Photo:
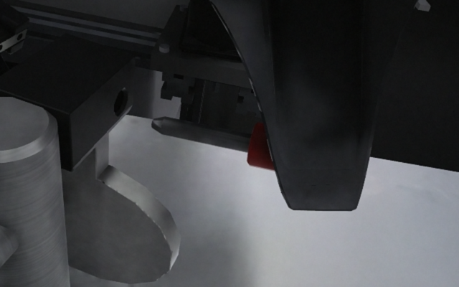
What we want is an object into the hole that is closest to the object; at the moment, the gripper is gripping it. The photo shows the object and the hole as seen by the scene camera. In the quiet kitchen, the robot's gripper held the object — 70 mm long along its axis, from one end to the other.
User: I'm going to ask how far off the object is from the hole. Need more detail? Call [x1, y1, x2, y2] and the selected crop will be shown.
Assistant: [60, 30, 240, 210]
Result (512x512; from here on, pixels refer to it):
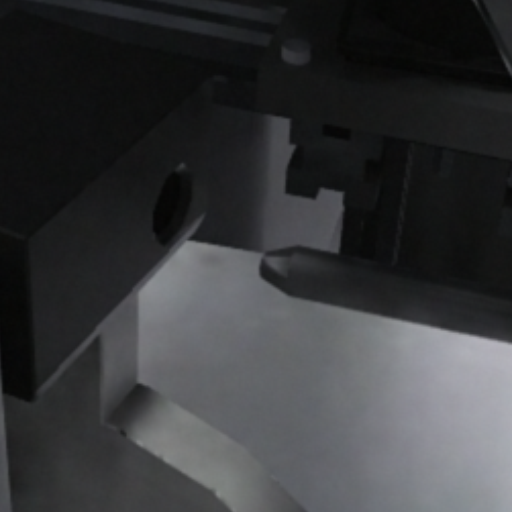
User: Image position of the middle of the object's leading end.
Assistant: [262, 265]
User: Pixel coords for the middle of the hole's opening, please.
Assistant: [170, 204]
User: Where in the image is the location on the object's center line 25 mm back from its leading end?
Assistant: [466, 307]
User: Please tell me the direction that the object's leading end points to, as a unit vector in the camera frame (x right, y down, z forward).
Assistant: [-0.97, -0.20, 0.13]
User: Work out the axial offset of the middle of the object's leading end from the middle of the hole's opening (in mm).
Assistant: 9.5 mm
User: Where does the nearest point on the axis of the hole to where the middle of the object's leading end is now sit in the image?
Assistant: [246, 230]
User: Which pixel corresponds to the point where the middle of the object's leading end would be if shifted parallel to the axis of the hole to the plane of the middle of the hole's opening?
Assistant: [190, 240]
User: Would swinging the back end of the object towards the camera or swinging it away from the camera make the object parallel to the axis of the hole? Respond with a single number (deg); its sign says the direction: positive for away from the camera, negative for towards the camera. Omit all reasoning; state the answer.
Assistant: -1
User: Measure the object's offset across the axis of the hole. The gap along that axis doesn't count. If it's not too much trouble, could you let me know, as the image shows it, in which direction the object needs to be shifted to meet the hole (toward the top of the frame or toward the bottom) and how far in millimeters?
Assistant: Toward the top of the frame, 3.2 mm
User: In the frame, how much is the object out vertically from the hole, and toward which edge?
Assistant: 3.2 mm, toward the bottom edge
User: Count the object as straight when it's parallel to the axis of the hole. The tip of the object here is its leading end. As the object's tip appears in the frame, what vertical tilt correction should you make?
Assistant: Tip tilted up
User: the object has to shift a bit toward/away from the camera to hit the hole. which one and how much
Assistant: toward, 9.5 mm
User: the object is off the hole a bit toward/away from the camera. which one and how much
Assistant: away, 9.5 mm
